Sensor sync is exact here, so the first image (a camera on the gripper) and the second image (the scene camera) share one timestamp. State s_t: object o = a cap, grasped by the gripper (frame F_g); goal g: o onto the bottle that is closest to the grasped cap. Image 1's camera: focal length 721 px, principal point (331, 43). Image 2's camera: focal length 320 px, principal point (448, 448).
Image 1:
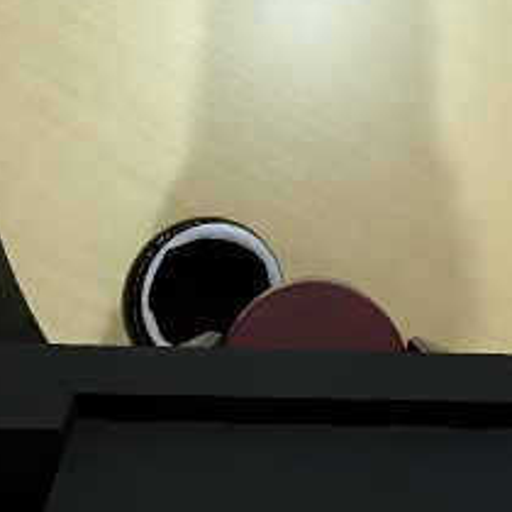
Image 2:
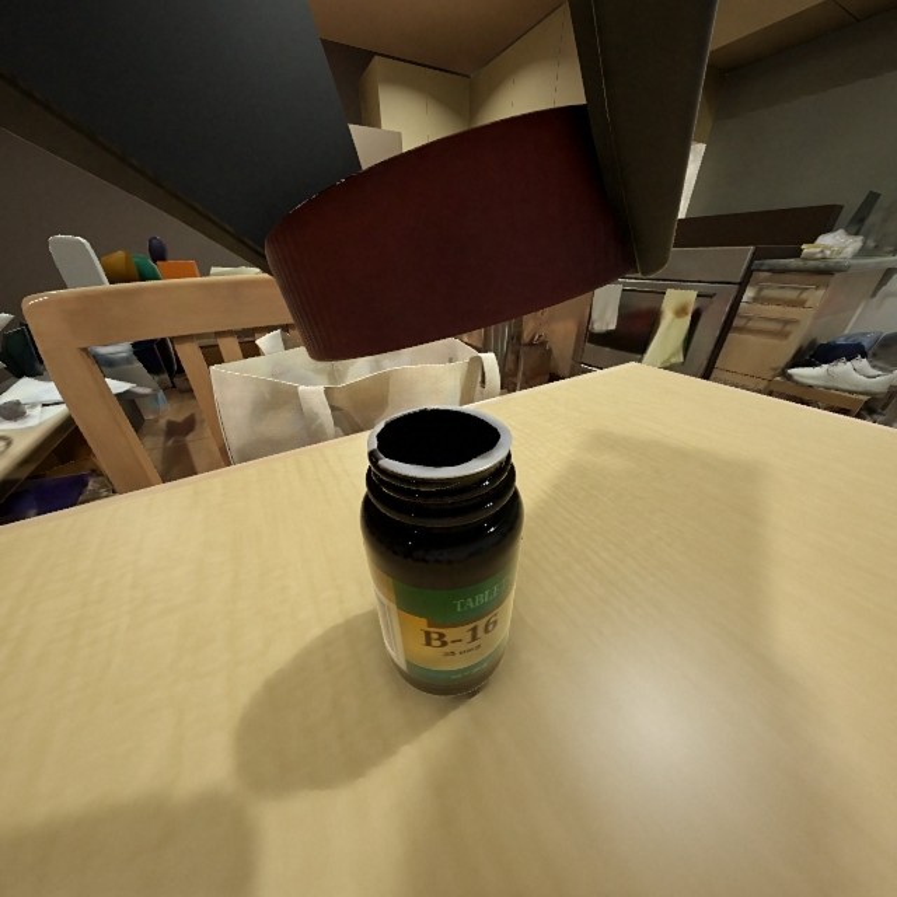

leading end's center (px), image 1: (313, 375)
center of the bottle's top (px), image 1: (214, 294)
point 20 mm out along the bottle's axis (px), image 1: (223, 290)
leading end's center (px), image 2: (462, 306)
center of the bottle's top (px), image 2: (439, 433)
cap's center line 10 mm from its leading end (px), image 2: (441, 217)
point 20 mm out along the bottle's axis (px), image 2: (437, 353)
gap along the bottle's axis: 32.7 mm
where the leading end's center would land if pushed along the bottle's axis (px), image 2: (461, 498)
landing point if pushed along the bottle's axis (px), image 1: (284, 367)
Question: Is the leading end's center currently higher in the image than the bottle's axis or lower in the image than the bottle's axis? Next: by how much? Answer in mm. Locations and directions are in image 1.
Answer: lower, 17.5 mm
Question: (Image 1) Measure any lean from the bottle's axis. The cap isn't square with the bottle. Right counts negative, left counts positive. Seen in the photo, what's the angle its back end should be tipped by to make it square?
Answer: -13°
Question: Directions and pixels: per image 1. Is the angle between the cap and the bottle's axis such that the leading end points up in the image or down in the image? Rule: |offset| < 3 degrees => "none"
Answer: up
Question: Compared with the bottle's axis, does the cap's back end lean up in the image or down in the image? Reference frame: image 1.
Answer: down
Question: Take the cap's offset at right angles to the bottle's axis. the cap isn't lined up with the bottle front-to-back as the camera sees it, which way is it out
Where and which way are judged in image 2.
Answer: forward, toward the camera
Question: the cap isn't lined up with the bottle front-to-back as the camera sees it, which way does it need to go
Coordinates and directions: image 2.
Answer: back, away from the camera
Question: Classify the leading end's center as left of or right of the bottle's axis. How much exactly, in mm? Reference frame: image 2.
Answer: right, 4.3 mm
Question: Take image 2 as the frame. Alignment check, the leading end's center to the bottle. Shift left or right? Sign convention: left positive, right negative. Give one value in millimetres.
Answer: 4.3
